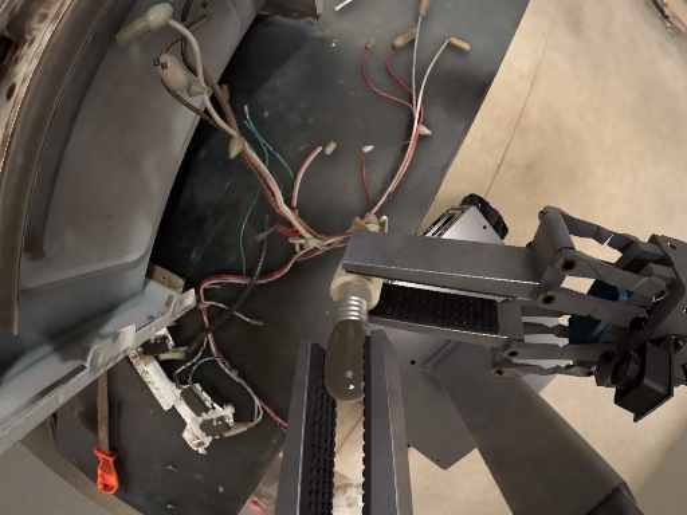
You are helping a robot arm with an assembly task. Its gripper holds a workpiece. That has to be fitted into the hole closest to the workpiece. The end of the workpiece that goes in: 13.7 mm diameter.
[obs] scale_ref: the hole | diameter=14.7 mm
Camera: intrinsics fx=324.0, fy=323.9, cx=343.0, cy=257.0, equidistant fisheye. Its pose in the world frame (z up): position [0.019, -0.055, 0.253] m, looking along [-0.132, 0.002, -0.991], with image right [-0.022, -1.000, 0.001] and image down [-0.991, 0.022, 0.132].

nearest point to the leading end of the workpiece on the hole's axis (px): x=352, y=299
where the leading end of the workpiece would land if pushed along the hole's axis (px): x=352, y=292
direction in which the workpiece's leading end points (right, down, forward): [0.05, -0.71, 0.70]
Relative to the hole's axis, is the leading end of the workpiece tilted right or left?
left
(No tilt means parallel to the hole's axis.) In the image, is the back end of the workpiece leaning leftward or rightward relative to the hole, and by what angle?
Rightward, 12°
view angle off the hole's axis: 46°
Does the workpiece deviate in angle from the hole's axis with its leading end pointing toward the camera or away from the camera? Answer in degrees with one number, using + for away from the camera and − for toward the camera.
-5
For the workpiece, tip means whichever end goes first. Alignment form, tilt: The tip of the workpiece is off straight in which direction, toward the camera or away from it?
The tip is off straight by 5° toward the camera.
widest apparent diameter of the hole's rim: 36 px
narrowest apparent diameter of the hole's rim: 25 px
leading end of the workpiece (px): x=351, y=296
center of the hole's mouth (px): x=353, y=295
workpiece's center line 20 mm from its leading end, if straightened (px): x=340, y=332
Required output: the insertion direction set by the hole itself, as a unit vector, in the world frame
[0.49, -0.25, -0.84]
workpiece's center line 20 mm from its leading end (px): x=350, y=337
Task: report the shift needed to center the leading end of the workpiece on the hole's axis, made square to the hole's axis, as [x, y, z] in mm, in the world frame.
[-1.7, -0.4, -0.9]
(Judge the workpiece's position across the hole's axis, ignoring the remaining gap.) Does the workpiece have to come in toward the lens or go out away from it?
out
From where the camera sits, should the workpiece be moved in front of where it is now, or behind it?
behind
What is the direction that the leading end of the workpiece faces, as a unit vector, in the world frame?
[0.61, -0.06, -0.79]
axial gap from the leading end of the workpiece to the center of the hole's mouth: 2 mm
